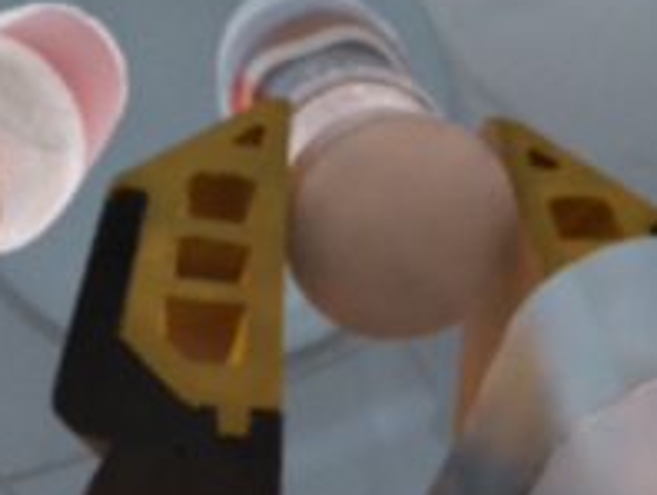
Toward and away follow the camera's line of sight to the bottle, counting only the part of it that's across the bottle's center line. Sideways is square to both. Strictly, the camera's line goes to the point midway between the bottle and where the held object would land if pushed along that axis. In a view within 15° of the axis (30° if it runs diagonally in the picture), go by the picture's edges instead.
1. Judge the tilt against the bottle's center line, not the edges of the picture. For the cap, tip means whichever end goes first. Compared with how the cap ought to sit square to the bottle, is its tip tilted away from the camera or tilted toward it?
Away from the camera
